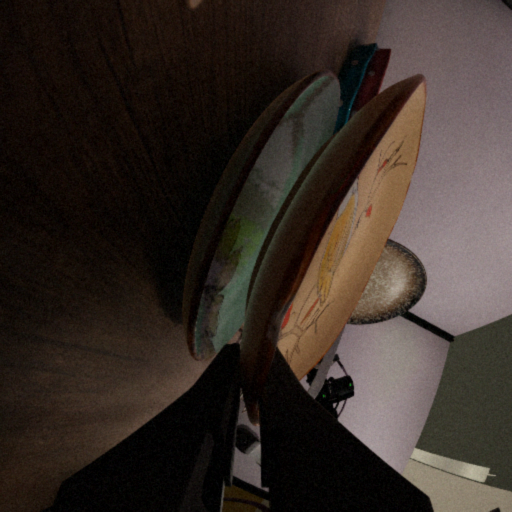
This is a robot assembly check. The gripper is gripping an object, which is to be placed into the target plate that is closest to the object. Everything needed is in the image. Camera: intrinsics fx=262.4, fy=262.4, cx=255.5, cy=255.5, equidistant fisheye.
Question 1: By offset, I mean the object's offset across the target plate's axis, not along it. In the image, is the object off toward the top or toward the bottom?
Top
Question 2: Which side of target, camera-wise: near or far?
Near.
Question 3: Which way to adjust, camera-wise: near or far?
Far.
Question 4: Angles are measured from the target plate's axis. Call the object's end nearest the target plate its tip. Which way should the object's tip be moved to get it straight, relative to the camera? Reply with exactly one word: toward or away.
toward
